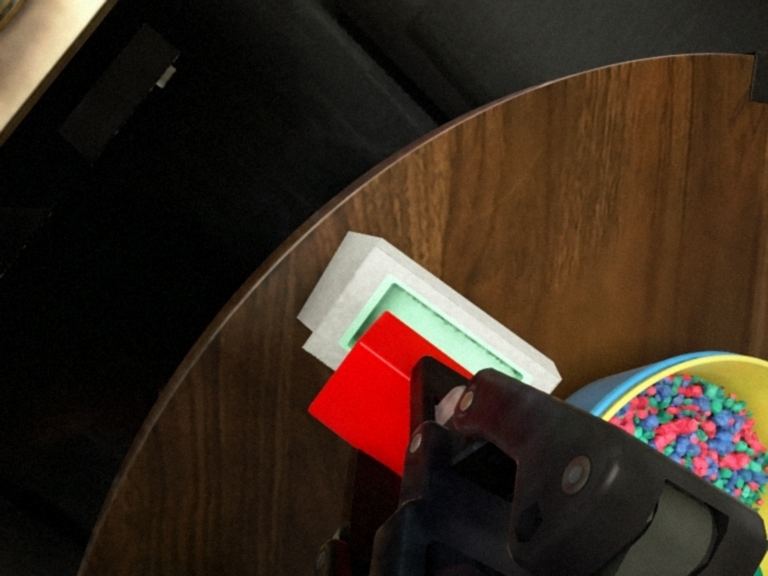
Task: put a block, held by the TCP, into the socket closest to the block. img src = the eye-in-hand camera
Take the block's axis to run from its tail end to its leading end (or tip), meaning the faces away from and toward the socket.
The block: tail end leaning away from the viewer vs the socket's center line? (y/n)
Yes
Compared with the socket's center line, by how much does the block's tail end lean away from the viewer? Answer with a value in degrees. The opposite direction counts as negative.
6
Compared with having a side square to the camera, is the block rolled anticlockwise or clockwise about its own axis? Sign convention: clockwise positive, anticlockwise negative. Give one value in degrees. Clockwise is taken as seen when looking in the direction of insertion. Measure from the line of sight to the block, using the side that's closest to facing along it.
12
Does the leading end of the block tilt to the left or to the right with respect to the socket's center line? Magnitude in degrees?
Right, 9°
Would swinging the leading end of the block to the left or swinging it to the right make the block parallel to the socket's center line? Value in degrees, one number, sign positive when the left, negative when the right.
9
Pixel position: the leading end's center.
[436, 397]
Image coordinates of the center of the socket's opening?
[434, 360]
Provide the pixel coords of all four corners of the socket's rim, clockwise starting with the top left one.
[393, 280], [524, 376], [475, 437], [346, 345]
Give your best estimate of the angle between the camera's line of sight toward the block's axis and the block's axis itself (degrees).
27°
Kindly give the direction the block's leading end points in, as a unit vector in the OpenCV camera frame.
[0.27, -0.26, 0.93]
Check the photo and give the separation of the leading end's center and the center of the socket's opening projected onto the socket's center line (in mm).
43.1 mm
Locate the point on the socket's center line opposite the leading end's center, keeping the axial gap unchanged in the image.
[430, 398]
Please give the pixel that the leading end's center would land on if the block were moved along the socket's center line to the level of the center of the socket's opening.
[439, 360]
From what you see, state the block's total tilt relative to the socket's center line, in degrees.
11°
